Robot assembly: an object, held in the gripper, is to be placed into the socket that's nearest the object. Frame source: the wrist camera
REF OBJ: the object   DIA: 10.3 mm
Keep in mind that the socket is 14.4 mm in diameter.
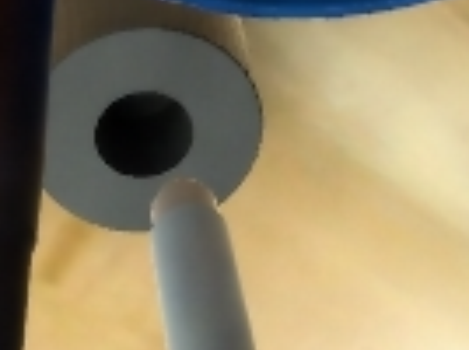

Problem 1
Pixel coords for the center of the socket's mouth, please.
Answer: [143, 135]
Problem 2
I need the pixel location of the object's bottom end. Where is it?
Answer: [177, 176]
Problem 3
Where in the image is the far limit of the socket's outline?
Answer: [150, 176]
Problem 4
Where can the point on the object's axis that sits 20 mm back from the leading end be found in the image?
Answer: [193, 260]
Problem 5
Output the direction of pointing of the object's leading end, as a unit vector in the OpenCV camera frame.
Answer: [-0.03, -0.61, 0.79]
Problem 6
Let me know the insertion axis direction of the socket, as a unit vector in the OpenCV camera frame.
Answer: [-0.01, -0.62, 0.78]
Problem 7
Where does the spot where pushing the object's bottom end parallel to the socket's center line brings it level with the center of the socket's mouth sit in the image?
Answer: [168, 118]
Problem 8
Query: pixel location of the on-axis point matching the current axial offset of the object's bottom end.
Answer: [151, 194]
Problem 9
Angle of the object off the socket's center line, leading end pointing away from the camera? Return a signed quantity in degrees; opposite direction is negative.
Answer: 0
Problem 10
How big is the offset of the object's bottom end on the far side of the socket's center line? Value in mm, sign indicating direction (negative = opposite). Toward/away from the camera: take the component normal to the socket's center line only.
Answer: -2.2
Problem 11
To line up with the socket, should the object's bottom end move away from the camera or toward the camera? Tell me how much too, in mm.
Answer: Away, 2.2 mm
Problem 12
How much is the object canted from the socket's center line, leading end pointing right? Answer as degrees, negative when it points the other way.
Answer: -1
